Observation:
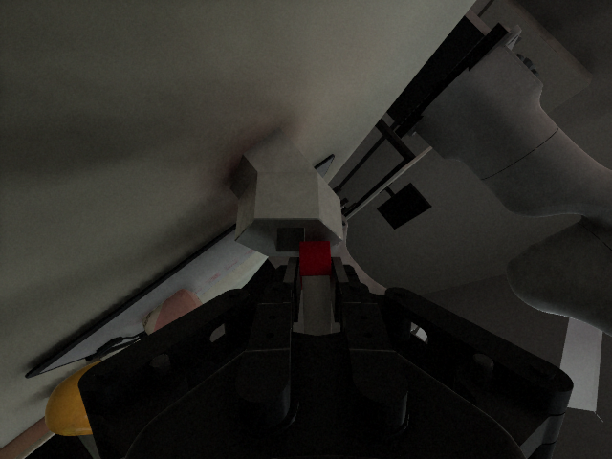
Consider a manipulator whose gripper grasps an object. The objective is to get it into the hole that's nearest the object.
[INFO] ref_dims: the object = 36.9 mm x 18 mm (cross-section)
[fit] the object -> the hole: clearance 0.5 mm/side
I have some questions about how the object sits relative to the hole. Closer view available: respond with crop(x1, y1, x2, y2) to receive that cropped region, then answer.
crop(200, 200, 390, 390)
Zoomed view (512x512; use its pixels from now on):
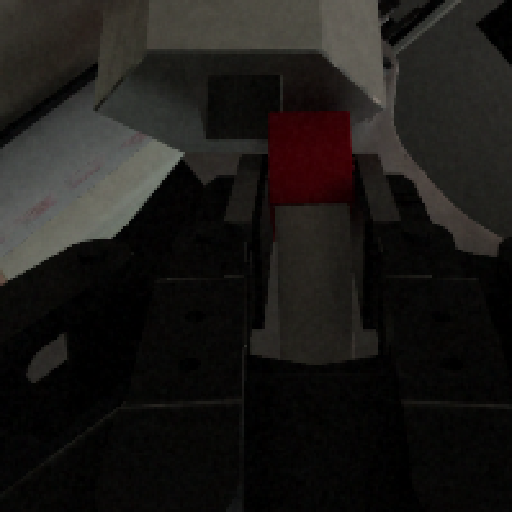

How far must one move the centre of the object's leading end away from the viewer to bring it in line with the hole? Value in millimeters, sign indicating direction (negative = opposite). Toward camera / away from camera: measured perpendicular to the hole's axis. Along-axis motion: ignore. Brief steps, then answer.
Leading end at [307, 140], hole at [240, 110]
Gap along the axis ≈ 2.9 mm
Pushed straight in, it lands at [306, 128]
Its miss has a component of 18.6 px away from the viewer
Scale that way ≈ 1.58 px/mm
Offset = 18.6 / 1.58 = 11.8 mm
Answer: -11.8

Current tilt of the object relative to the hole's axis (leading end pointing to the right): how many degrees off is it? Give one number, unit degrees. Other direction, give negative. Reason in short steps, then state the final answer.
Leading end at [307, 140]
30 mm back along its center line: [311, 266]
If it were straight, that would be at [310, 266]
The difference has a component of 0.7 px to the right
At about 4.48 px/mm, that's 0.7 / 4.48 = 0.2 mm
Its rear end leans asin(0.2 / 30) = 0° that way
Answer: 0

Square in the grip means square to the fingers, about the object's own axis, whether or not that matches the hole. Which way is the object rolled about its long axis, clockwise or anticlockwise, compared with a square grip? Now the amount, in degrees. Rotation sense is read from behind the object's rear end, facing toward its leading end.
1° clockwise

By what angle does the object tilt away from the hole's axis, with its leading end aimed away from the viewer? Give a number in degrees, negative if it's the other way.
1
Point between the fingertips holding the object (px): [310, 206]
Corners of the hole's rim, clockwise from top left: [189, 75], [283, 74], [281, 139], [206, 140]
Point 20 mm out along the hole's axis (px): [239, 196]
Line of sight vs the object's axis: 69°
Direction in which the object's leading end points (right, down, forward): [-0.02, -0.90, 0.43]
